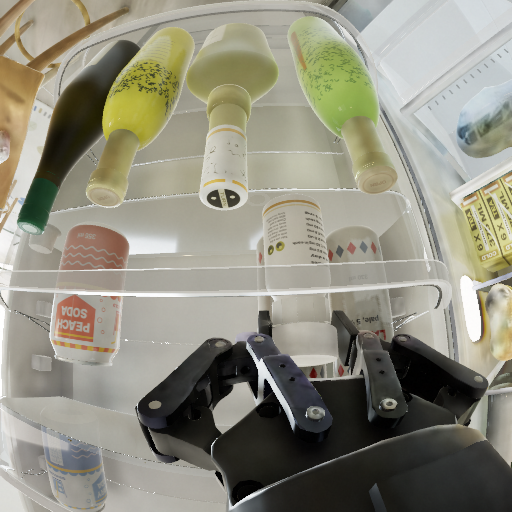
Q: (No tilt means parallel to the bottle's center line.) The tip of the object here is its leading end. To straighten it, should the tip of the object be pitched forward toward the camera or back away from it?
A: The tip should be pitched forward toward the camera.
